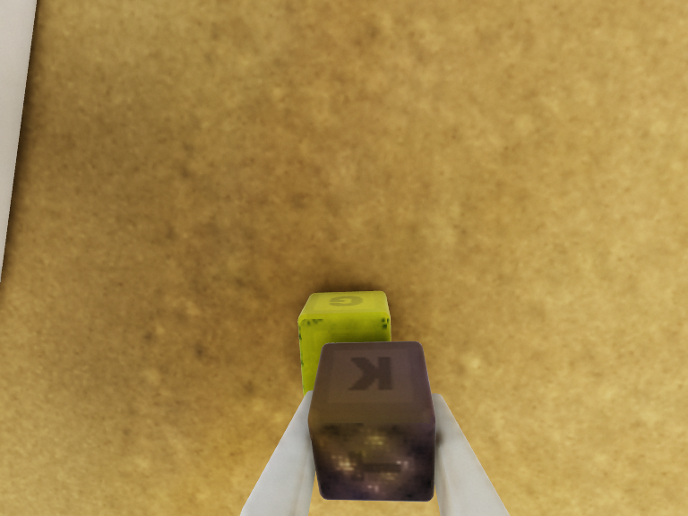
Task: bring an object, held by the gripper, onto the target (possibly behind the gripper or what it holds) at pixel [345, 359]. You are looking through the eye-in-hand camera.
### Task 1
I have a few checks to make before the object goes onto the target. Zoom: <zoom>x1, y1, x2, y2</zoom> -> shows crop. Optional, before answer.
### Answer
<zoom>250, 256, 510, 516</zoom>
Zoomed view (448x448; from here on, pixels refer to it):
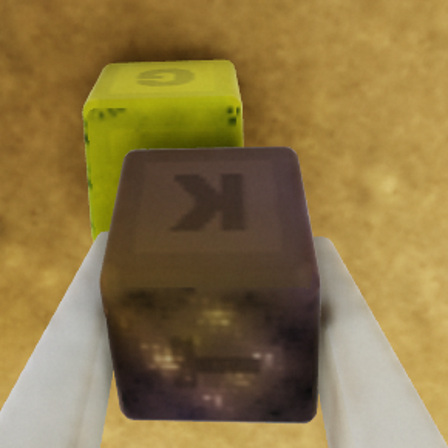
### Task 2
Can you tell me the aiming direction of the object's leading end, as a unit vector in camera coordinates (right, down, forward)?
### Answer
[0.07, -0.42, 0.90]
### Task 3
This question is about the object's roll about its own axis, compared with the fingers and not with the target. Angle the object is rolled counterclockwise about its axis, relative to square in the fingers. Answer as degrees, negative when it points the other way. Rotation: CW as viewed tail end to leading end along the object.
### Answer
3
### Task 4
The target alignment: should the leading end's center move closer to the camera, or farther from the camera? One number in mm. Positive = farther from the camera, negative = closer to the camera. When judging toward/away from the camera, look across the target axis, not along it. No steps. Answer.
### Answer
-5
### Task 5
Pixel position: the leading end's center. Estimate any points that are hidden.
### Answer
(213,209)
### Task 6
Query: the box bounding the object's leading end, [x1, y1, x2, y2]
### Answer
[124, 141, 295, 269]
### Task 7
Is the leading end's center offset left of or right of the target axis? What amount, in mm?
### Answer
11 mm right
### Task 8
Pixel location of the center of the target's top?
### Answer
(164,178)
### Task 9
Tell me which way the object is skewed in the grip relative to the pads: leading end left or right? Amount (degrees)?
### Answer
0 deg
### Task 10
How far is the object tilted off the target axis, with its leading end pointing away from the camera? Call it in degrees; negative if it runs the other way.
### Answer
-15
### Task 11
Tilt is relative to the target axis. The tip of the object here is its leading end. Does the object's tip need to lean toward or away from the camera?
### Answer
It needs to lean away from the camera.
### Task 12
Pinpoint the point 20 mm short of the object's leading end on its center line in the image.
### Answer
(213,282)
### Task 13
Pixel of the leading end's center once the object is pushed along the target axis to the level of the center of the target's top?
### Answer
(212,199)
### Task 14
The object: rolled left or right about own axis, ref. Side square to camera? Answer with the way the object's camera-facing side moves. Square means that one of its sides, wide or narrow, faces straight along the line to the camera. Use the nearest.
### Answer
Left
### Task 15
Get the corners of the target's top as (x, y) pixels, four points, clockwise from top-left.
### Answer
(82,106), (239,102), (243,247), (93,249)
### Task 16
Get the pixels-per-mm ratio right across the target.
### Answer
4.4
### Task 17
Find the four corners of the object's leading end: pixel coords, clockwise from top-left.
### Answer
(124,145), (295,141), (295,269), (140,269)
